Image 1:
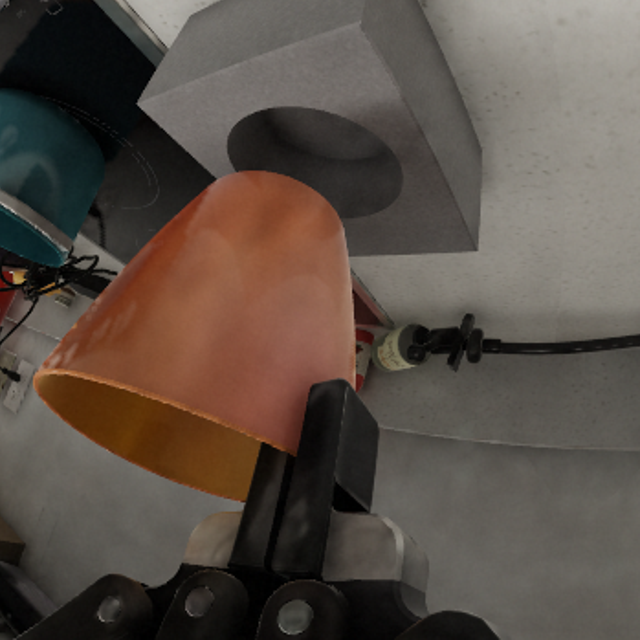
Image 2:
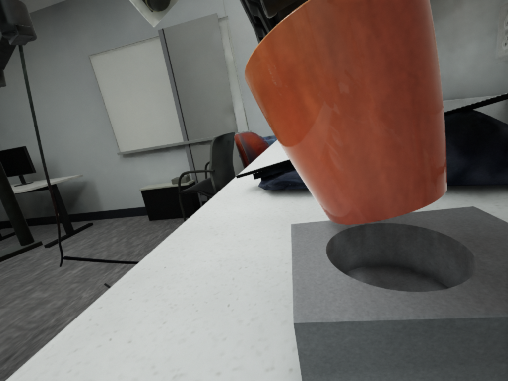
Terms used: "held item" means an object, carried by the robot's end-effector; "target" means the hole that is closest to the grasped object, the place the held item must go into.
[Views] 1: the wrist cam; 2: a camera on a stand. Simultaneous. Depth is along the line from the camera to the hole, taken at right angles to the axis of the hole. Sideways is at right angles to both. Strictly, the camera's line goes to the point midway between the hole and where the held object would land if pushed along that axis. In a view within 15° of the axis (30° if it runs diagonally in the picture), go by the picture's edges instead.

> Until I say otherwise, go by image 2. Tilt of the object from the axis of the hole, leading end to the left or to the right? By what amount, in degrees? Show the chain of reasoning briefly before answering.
Leading end at (382, 204)
50 mm back along its center line: (346, 103)
If it were straight, that would be at (378, 92)
The difference has a component of 34.2 px to the left
At about 2.51 px/mm, that's 34.2 / 2.51 = 13.6 mm
Its rear end leans asin(13.6 / 50) = 16° that way, so its leading end points to the right
Answer: 16° right
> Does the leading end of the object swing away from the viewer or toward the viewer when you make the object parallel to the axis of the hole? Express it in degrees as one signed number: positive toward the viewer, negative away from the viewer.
-6
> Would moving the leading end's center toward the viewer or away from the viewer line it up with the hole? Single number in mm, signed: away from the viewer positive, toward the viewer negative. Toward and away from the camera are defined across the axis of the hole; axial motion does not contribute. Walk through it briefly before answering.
Image 2: leading end at (382, 204), hole at (391, 249)
Image 1: leading end at (270, 229), hole at (312, 170)
Let g be the gap along the axis, d the offset away from image 2's camera, and s the offset to the right in image 2
s ≈ -3.5 mm
In image 2 it looks 20.2 mm out along the axis: 0.87 g + 0.49 d + 0.01 s = 20.2
In image 1 it looks -8.2 mm across the axis (right is positive): 0.94 d + 0.35 s = -8.2
Solving: g = 27.4 mm, d = -7.4 mm
Answer: 7.4
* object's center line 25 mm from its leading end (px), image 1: (248, 288)
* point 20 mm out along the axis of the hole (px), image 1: (299, 217)
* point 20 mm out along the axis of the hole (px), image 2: (390, 213)
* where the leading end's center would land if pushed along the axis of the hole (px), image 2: (384, 256)
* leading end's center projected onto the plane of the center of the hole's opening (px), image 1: (291, 163)
